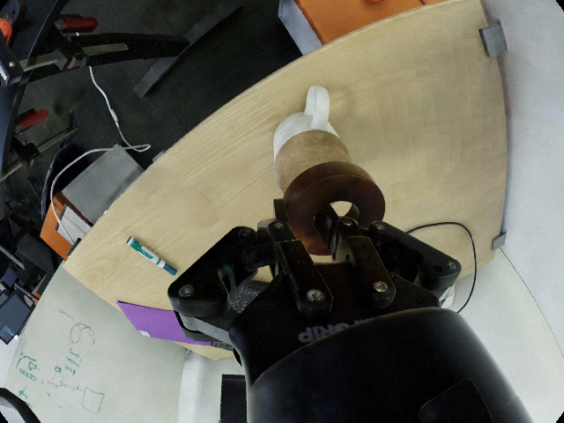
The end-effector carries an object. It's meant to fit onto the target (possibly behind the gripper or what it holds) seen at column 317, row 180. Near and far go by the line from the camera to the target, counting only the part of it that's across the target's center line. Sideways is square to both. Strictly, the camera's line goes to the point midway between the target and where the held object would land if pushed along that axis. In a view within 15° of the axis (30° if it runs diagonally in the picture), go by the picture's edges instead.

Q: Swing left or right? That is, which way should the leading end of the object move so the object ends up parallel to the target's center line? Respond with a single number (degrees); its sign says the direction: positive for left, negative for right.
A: -2.2

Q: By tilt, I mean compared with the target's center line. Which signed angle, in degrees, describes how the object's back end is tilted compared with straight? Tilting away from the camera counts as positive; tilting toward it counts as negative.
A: +3.2°

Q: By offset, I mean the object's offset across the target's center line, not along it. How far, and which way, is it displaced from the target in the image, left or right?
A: 4.2 mm right

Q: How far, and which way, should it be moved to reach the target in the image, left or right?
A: 4.2 mm left

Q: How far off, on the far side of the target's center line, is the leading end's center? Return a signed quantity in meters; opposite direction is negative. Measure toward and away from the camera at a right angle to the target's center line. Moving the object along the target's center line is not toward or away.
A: -0.0132

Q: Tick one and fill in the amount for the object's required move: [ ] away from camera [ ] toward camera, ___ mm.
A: Away from camera, 13.2 mm

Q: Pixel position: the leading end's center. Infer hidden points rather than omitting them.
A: [330, 204]

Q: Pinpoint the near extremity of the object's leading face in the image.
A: [317, 163]

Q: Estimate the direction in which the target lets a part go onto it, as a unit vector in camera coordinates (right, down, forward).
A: [-0.03, -0.60, 0.80]

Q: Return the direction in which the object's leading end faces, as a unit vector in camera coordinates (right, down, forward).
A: [-0.09, -0.63, 0.77]

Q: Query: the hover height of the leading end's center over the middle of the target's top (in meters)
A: 0.0628 m

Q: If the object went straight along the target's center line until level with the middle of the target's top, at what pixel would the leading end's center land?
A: [317, 167]
